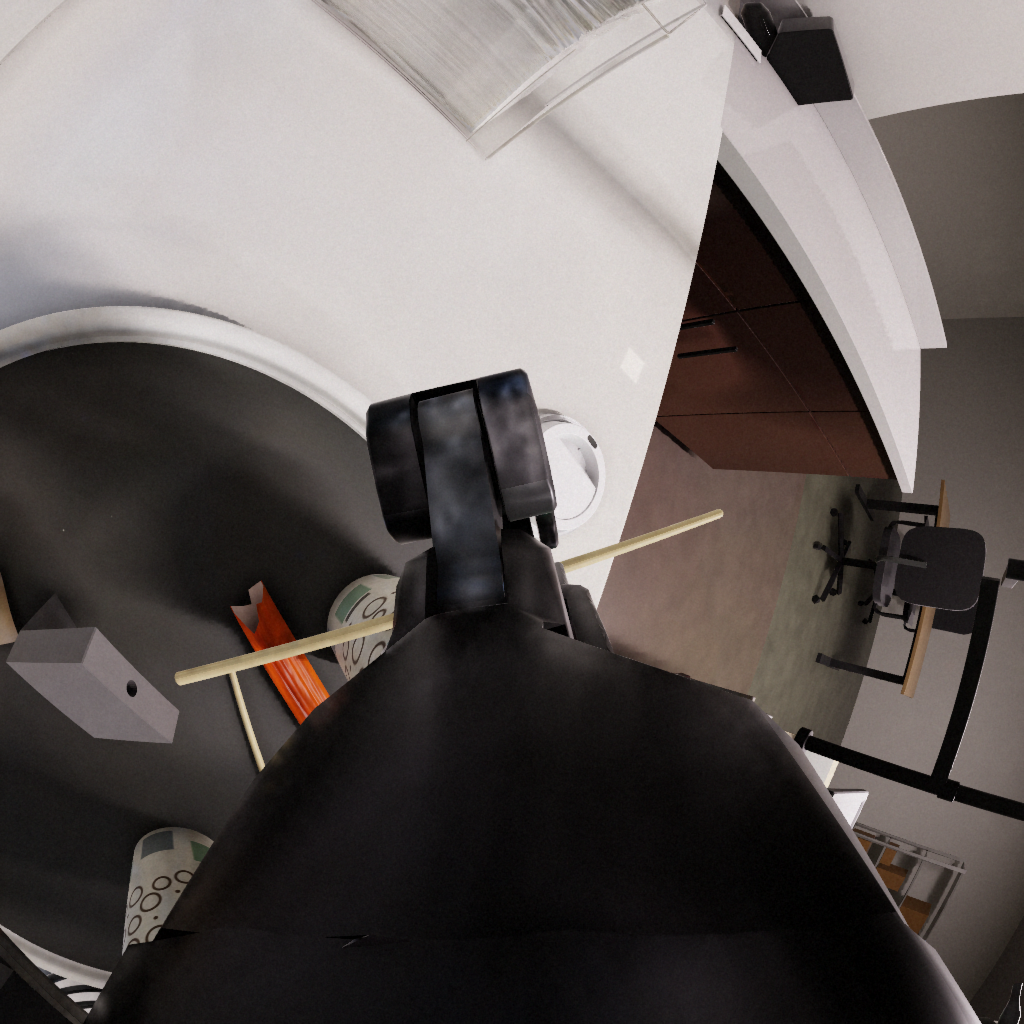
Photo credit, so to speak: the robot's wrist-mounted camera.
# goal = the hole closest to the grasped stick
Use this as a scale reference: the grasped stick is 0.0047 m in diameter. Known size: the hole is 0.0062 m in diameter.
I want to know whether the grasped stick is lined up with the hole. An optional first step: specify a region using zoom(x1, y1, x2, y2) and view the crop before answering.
zoom(110, 600, 270, 760)
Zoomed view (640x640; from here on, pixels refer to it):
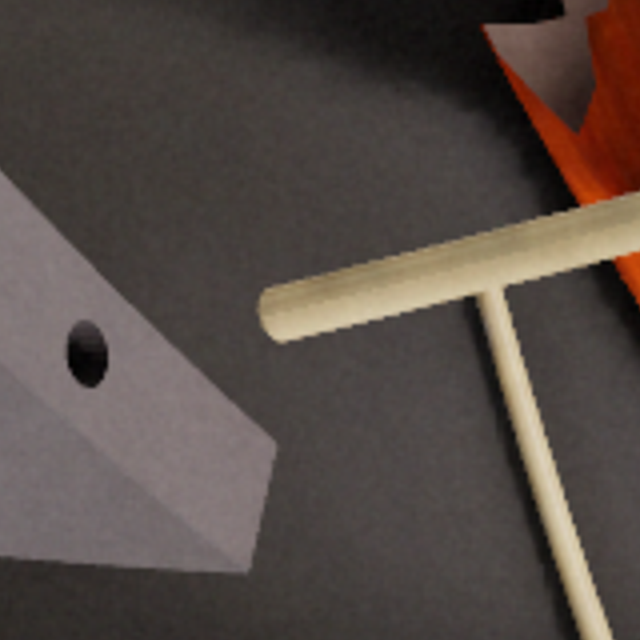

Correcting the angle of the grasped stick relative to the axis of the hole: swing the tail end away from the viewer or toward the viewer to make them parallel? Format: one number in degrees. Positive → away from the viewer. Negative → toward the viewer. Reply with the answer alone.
-10

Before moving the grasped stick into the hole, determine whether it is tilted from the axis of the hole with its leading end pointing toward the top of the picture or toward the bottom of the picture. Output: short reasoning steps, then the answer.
Leading end at x=268, y=316
30 mm back along its center line: x=566, y=240
If it were straight, that would be at x=554, y=307
The difference has a component of 67.3 px toward the top of the picture
At about 12.04 px/mm, that's 67.3 / 12.04 = 5.6 mm
Its tail end leans asin(5.6 / 30) = 11° that way, so its leading end points toward the bottom of the picture
=> Down

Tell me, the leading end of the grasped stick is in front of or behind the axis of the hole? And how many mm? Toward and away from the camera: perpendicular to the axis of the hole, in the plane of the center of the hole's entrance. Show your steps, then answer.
Leading end at x=268, y=316, hole at x=87, y=354
Gap along the axis ≈ 21.5 mm
Pushed straight in, it lands at x=94, y=318
Its miss has a component of 9.5 px away from the viewer
Scale that way ≈ 6.74 px/mm
Offset = 9.5 / 6.74 = 1.4 mm
=> Behind, 1.4 mm
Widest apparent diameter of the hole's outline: 69 px
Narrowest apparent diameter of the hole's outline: 42 px
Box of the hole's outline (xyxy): [65, 320, 108, 388]
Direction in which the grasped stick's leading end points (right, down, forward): [-0.93, 0.26, -0.26]
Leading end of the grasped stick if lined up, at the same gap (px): x=262, y=354
